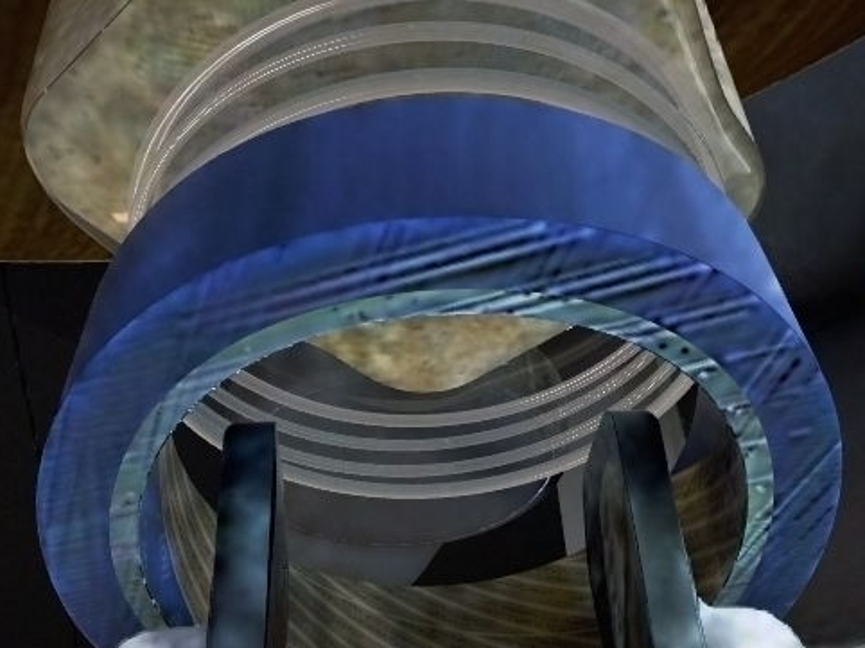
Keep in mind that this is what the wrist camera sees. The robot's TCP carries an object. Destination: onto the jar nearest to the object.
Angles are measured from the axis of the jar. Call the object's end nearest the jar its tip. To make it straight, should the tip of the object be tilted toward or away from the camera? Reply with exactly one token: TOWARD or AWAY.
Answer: TOWARD
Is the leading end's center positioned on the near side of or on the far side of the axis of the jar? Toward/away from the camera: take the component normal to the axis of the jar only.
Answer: far side
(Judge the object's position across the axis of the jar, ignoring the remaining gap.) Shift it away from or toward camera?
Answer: Toward
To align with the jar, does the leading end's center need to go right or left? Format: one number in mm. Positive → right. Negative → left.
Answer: 0.3
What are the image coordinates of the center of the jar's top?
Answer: (433, 339)
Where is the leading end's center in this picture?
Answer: (437, 419)
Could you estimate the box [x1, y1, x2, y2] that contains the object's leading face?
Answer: [83, 96, 779, 627]
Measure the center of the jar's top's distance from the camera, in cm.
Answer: 15.0 cm
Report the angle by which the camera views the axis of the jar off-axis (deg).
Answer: 49°
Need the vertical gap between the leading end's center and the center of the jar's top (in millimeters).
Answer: 11.6 mm
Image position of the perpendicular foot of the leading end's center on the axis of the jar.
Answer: (438, 402)
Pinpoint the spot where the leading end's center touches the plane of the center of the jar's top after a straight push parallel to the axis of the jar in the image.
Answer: (433, 356)
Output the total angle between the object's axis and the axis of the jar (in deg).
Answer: 11°
